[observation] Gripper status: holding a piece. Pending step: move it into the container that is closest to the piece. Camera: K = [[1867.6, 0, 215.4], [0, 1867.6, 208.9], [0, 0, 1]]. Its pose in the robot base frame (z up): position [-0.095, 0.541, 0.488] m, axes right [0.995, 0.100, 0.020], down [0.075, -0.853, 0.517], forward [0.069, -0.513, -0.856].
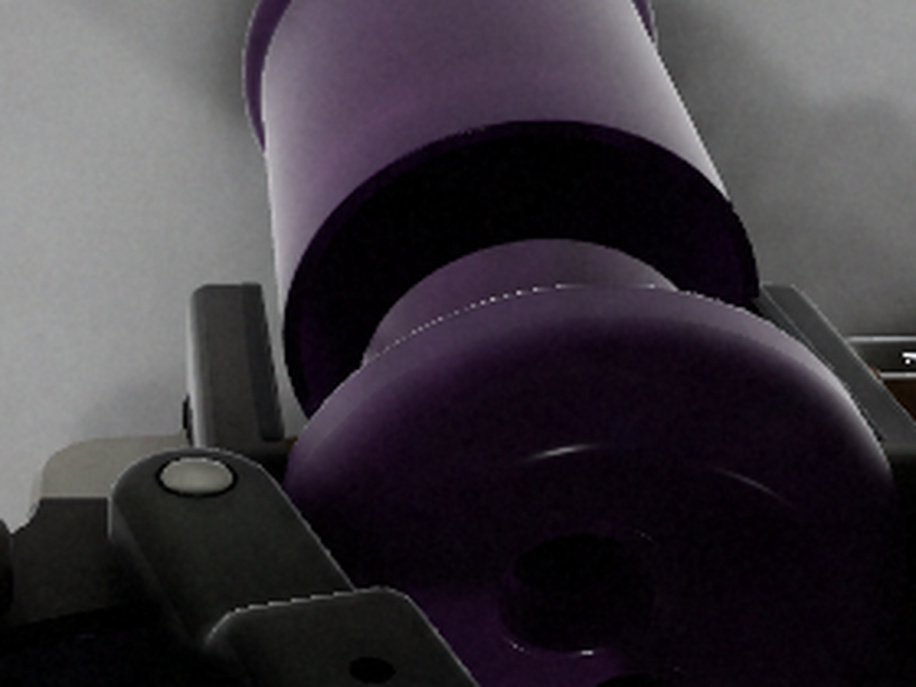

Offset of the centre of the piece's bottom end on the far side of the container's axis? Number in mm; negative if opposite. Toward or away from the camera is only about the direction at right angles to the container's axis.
-2.6
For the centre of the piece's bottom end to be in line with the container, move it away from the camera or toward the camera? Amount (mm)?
Away, 2.6 mm
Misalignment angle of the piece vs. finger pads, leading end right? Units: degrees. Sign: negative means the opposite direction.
0
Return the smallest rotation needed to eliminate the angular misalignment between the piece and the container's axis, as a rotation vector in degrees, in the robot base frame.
[-1, 0, 0]
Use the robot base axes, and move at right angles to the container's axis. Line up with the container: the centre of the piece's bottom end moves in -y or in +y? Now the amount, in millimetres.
-y, 2.3 mm
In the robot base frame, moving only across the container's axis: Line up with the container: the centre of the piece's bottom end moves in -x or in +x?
+x
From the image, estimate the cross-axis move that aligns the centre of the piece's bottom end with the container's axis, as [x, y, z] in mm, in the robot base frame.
[1.3, -2.3, 0.0]
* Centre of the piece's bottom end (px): (532, 384)
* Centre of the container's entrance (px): (520, 329)
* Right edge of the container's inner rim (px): (740, 271)
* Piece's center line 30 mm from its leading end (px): (599, 647)
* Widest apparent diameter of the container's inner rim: 446 px
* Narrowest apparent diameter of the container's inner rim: 358 px
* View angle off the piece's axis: 39°
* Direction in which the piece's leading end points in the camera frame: [-0.02, -0.53, 0.84]
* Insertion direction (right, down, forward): [-0.02, -0.52, 0.86]
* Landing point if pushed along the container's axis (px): (510, 307)
